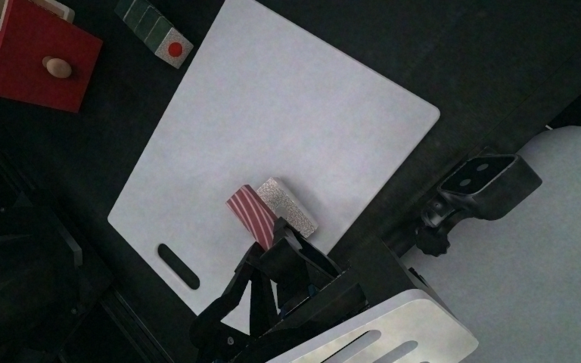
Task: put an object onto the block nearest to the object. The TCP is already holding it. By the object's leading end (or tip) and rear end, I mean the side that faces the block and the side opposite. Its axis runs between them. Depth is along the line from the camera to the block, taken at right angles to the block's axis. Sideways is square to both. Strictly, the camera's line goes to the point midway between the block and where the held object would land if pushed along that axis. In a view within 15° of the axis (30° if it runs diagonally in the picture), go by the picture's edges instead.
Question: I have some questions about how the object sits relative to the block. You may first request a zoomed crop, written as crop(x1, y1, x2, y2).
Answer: crop(210, 170, 320, 280)
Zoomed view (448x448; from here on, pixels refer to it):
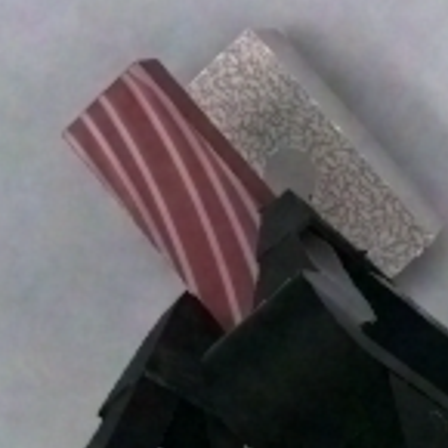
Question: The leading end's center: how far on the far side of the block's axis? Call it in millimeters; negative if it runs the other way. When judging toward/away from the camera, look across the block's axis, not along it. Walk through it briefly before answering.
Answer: Leading end at (229, 221), block at (289, 176)
Gap along the axis ≈ 33.7 mm
Pushed straight on, it lands at (279, 191)
Its miss has a component of 16.5 px further from the camera
Scale that way ≈ 3.72 px/mm
Offset = 16.5 / 3.72 = 4.4 mm
=> 4.4
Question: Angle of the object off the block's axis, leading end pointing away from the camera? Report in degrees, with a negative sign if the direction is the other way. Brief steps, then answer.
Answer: Leading end at (229, 221)
10 mm back along its center line: (211, 232)
If it were straight, that would be at (211, 232)
The difference has a component of 0.1 px nearer to the camera
At about 4.46 px/mm, that's 0.1 / 4.46 = 0.0 mm
Its rear end leans asin(0.0 / 10) = 0° that way
=> 0
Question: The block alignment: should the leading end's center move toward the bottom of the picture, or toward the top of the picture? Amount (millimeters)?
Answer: 2.2 mm up
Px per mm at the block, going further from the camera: 3.7
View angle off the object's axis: 25°
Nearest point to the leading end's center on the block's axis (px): (241, 203)
